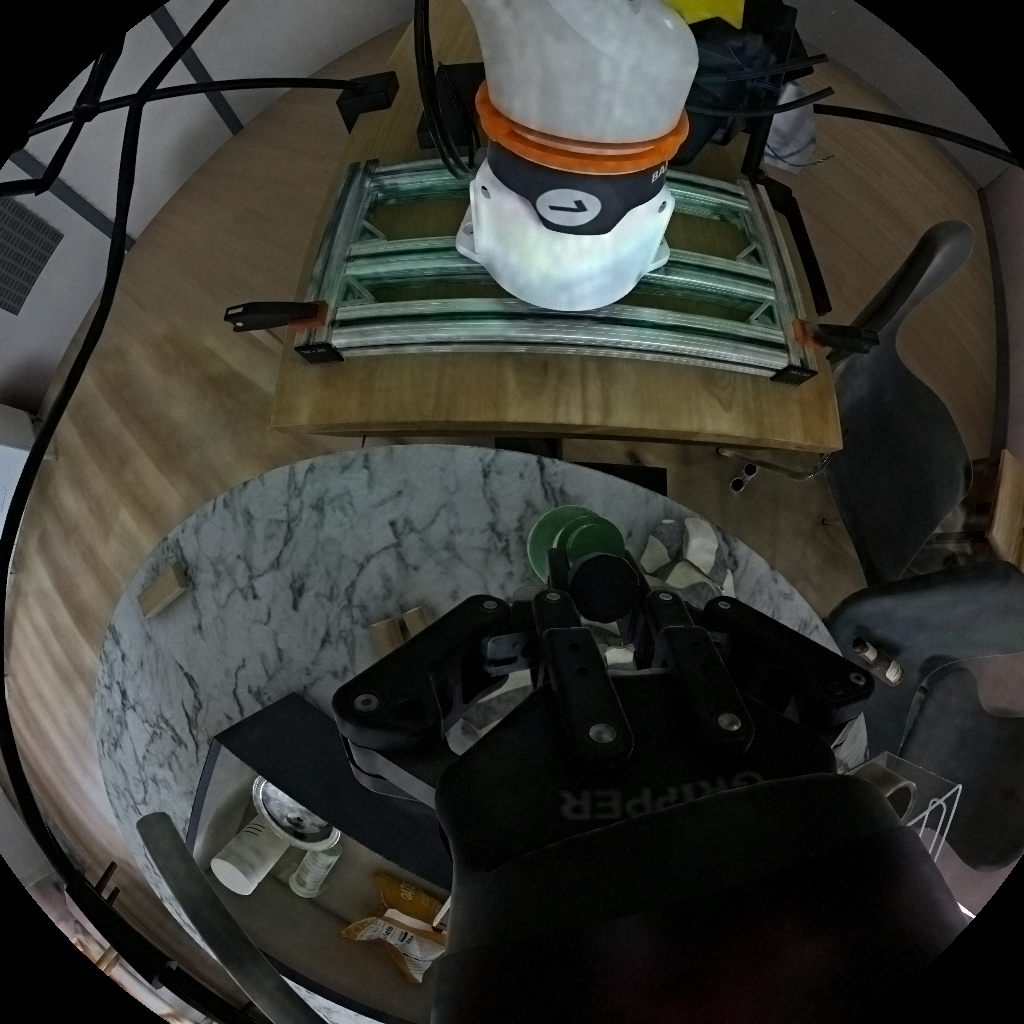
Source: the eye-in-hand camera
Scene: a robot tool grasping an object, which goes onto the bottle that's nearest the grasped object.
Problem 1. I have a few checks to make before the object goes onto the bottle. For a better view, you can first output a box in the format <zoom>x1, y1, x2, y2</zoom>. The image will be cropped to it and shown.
<zoom>550, 500, 720, 670</zoom>
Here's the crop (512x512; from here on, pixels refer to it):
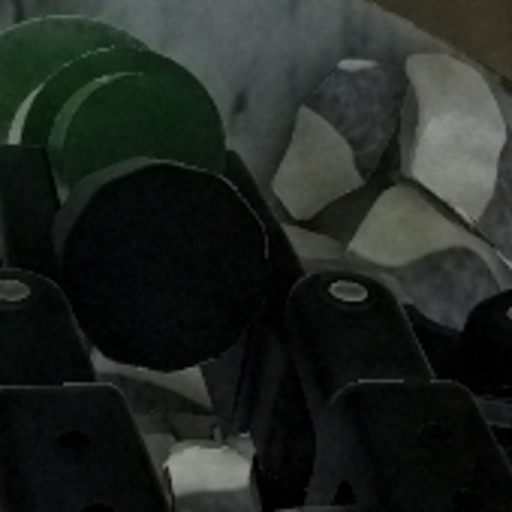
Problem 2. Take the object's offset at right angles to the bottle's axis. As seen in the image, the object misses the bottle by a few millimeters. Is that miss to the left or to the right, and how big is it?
To the left, 1 mm
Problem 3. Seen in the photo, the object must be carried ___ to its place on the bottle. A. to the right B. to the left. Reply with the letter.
A
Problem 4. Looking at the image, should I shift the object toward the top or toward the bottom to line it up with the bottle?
Shift it toward the top of the image.
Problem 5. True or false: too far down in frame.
True
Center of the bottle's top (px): (145, 155)
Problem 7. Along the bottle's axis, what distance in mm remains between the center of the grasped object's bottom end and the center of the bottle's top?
Unclear when looking along the axis: about 2 to 19 mm. A side view would help.
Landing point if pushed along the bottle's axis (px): (132, 250)
